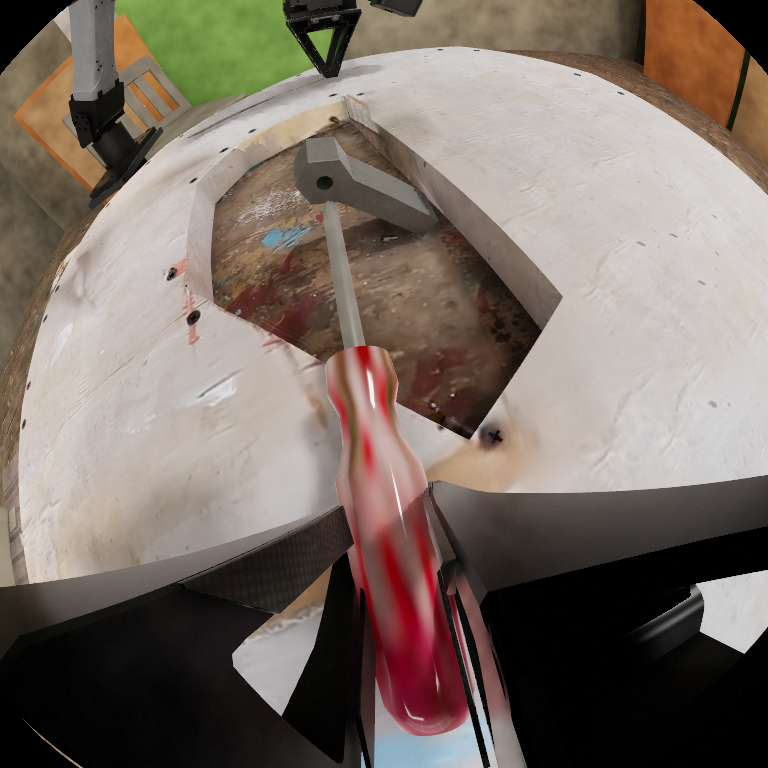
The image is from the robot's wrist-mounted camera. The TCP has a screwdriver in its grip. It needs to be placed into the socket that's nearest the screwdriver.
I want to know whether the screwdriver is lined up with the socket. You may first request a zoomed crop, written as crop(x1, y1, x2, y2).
crop(280, 150, 400, 270)
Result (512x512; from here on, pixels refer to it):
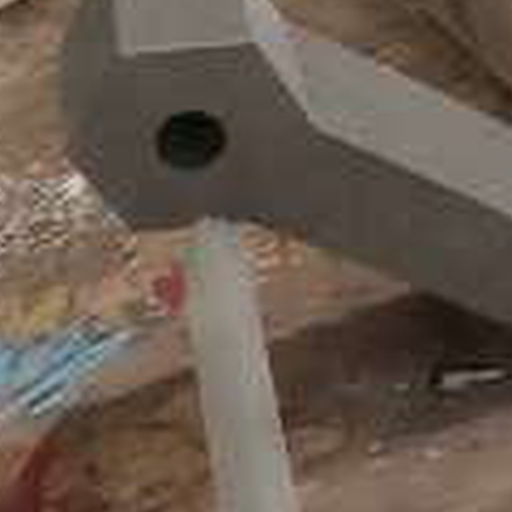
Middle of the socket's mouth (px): (190,141)
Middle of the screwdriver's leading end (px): (208,224)
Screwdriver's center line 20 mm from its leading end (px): (230,353)
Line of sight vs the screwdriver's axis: 34°
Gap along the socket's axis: 20.8 mm
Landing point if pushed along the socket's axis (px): (189,120)
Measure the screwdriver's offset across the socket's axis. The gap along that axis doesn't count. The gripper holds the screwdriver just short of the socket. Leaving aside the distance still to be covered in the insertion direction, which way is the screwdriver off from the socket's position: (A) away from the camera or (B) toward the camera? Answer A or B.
B
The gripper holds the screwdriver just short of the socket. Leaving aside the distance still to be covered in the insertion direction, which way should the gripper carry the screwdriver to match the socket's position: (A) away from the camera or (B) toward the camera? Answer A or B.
A
